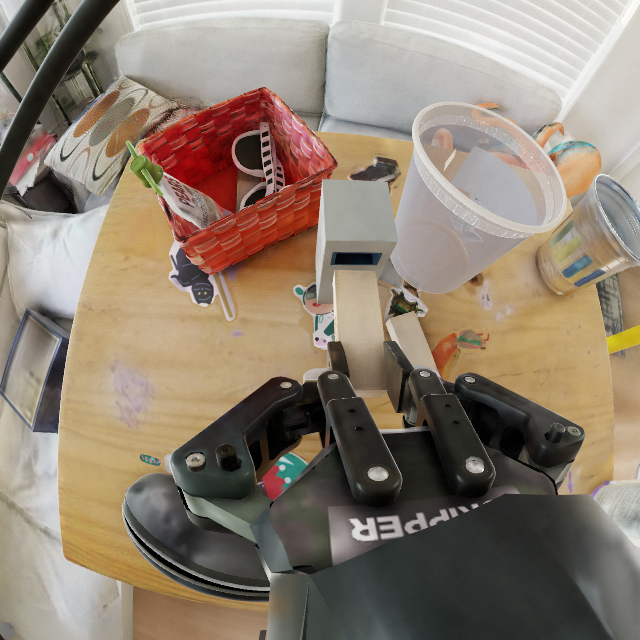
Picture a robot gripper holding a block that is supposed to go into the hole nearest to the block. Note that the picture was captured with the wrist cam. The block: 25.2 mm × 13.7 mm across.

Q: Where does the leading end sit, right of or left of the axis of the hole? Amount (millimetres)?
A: 2.3 mm left

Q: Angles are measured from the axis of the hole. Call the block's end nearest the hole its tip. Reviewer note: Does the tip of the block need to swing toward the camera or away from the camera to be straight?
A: The tip needs to swing 12.7° toward the camera.

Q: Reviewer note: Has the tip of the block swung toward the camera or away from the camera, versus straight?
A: The tip has swung 12.7° away from the camera.

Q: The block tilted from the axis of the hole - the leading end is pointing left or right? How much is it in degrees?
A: 0.5° left

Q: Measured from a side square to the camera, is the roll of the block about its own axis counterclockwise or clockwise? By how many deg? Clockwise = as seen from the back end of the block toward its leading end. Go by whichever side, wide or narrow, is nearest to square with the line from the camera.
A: 10.4° clockwise

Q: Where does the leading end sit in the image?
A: [353, 276]

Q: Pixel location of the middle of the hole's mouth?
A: [355, 258]

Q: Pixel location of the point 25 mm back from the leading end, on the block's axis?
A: [356, 311]

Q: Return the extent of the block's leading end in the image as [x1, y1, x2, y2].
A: [332, 269, 375, 283]

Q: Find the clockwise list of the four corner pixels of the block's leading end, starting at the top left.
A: [334, 269], [375, 270], [371, 283], [332, 283]

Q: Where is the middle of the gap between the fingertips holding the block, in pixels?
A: [359, 358]

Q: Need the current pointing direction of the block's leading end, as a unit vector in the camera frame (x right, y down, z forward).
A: [-0.01, -0.87, 0.50]

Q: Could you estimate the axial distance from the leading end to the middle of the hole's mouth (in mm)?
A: 12.3

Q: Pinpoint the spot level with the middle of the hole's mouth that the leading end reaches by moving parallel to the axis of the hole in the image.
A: [352, 259]

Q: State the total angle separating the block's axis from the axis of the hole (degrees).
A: 12.7
